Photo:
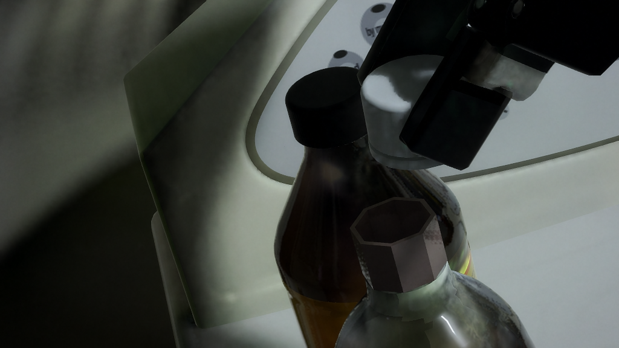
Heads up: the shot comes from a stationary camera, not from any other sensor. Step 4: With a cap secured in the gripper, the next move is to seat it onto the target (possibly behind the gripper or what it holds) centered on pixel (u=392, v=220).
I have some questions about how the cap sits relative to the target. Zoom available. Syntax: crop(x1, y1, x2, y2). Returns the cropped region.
crop(310, 60, 590, 340)
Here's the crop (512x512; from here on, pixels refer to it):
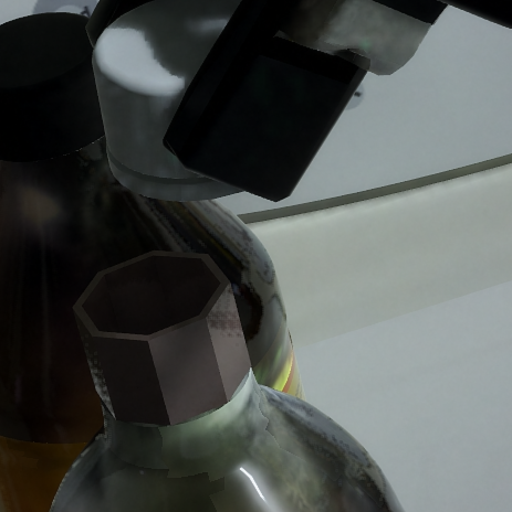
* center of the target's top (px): (150, 294)
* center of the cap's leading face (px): (207, 147)
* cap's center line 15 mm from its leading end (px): (192, 65)
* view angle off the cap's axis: 58.7 degrees
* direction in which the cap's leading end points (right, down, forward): [0.20, 0.83, 0.52]

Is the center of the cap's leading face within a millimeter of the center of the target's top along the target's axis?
no
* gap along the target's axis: 24.6 mm
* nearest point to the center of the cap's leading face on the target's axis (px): (116, 166)
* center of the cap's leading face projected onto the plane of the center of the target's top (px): (239, 276)
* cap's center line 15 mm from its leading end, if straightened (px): (187, 65)

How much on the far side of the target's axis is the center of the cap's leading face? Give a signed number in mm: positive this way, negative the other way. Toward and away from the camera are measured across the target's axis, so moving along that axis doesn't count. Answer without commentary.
-1.3

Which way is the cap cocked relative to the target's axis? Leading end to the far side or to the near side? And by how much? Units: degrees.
far side, 0.4 degrees

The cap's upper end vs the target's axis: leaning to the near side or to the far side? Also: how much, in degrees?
near side, 0.4 degrees
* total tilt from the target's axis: 2.7 degrees
